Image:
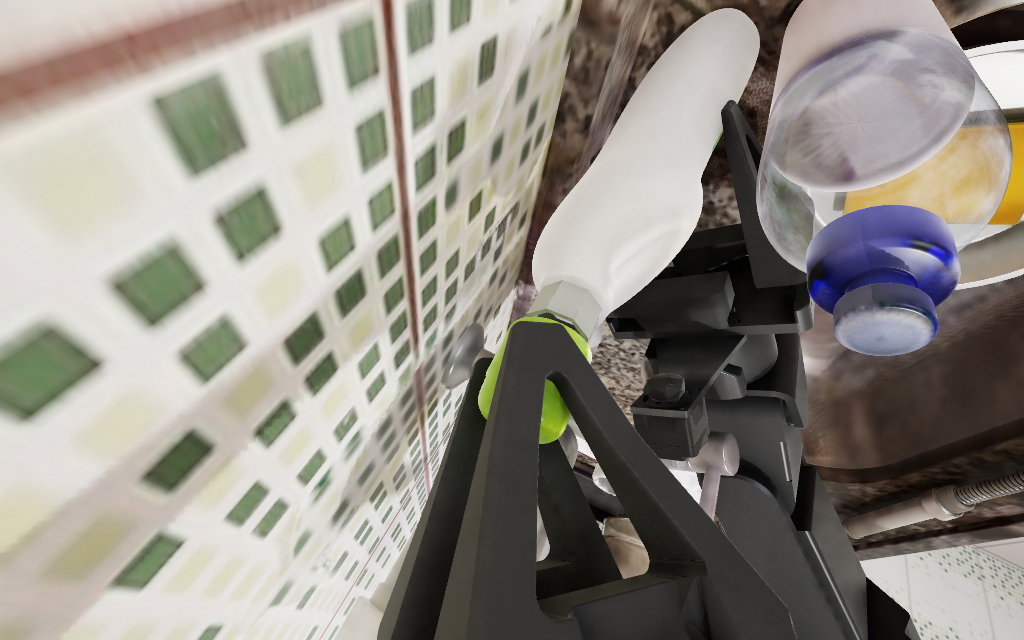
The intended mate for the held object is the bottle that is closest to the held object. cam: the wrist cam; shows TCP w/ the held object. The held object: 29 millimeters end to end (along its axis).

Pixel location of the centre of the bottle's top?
(555,334)
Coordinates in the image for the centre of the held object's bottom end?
(549,344)
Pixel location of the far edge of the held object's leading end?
(539,364)
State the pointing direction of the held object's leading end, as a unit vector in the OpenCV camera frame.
[0.39, -0.74, 0.56]
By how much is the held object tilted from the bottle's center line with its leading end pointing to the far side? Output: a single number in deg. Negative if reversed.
-2
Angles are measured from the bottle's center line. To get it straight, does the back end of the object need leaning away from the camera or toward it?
Toward the camera
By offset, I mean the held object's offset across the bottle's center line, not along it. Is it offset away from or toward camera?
Away
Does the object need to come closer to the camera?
Yes.
